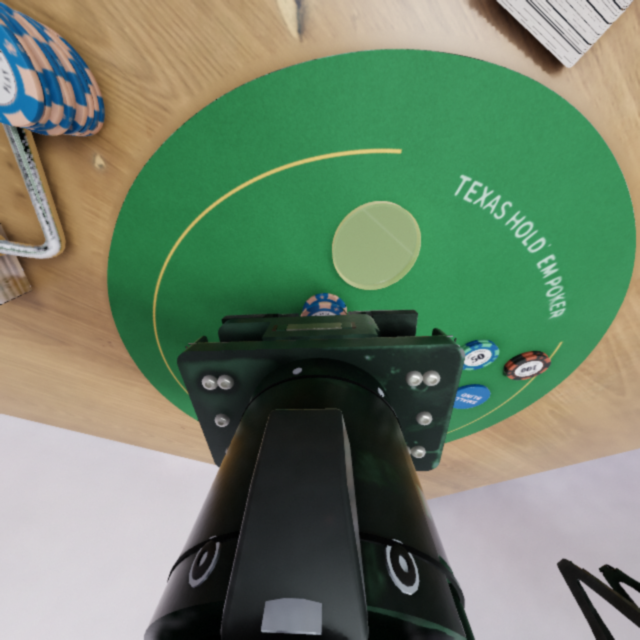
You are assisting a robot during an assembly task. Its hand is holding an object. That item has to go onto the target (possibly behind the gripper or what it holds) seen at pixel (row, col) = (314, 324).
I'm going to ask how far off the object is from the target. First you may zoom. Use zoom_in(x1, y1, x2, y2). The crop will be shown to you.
zoom_in(290, 260, 390, 360)
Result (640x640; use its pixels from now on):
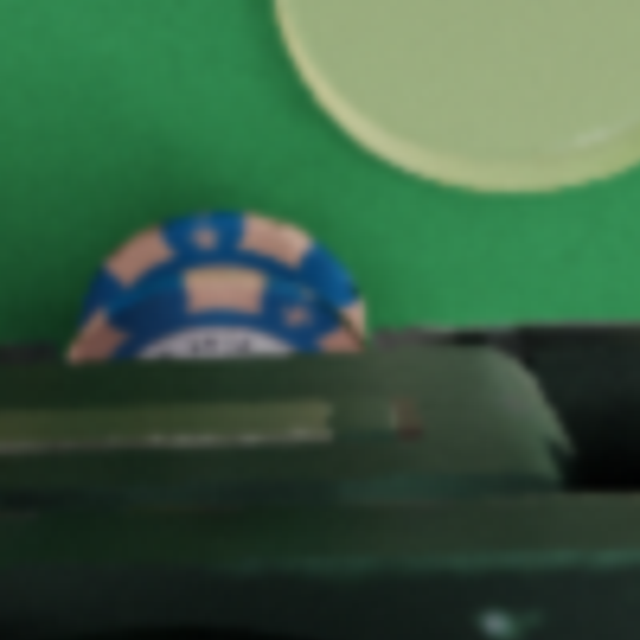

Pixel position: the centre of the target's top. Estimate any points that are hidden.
(221, 345)

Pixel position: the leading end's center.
(219, 385)

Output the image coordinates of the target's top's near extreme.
(220, 220)

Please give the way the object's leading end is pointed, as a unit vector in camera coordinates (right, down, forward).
[0.01, -0.70, 0.72]

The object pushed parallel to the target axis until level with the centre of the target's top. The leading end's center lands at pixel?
(219, 326)

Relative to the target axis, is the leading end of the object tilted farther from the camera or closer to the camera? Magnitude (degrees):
Closer, 6 degrees

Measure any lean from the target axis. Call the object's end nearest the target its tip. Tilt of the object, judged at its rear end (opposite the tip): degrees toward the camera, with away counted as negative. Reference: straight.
-6°
